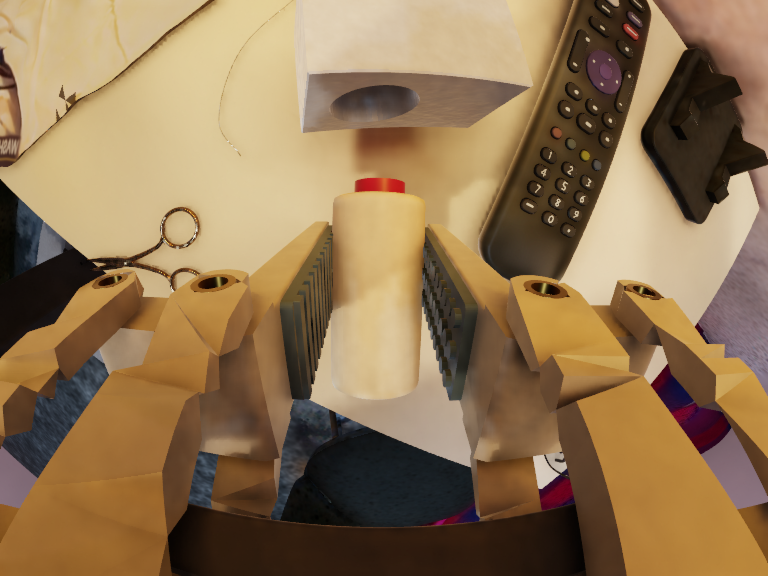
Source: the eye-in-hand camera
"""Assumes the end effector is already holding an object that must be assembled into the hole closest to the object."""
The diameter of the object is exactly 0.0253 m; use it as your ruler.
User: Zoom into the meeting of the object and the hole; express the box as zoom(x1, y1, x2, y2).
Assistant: zoom(140, 0, 600, 460)
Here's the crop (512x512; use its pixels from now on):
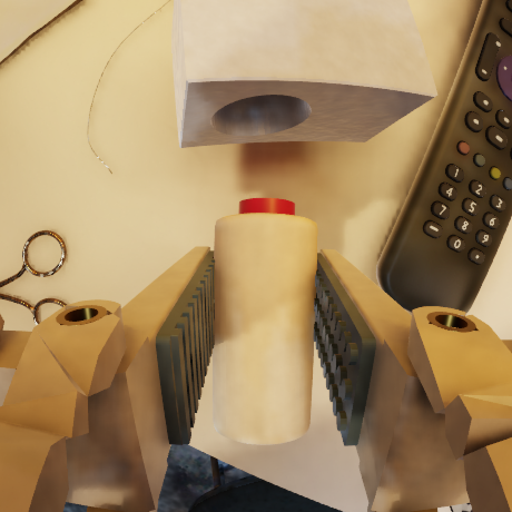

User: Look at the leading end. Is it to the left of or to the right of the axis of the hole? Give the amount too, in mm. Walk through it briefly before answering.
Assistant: Leading end at [267, 203], hole at [261, 117]
Gap along the axis ≈ 24.4 mm
Pushed straight in, it lands at [254, 115]
Its miss has a component of 6.4 px to the left
Scale that way ≈ 3.84 px/mm
Offset = 6.4 / 3.84 = 1.7 mm
Answer: 1.7 mm left

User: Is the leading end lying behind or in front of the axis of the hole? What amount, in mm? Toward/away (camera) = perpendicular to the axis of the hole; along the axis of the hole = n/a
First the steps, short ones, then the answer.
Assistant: Leading end at [267, 203], hole at [261, 117]
Gap along the axis ≈ 24.4 mm
Pushed straight in, it lands at [254, 115]
Its miss has a component of 3.1 px toward the viewer
Scale that way ≈ 1.48 px/mm
Offset = 3.1 / 1.48 = 2.1 mm
Answer: 2.1 mm in front

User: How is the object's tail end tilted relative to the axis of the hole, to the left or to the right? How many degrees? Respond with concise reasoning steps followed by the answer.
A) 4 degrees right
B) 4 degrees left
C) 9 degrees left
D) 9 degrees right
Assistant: Leading end at [267, 203]
50 mm back along its center line: [262, 401]
If it were straight, that would be at [293, 398]
The difference has a component of 30.9 px to the left
At about 3.87 px/mm, that's 30.9 / 3.87 = 8.0 mm
Its tail end leans asin(8.0 / 50) = 9° that way, so its leading end points to the right
Answer: C
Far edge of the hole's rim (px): [263, 134]
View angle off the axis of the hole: 66 degrees
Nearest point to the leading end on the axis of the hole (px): [273, 204]
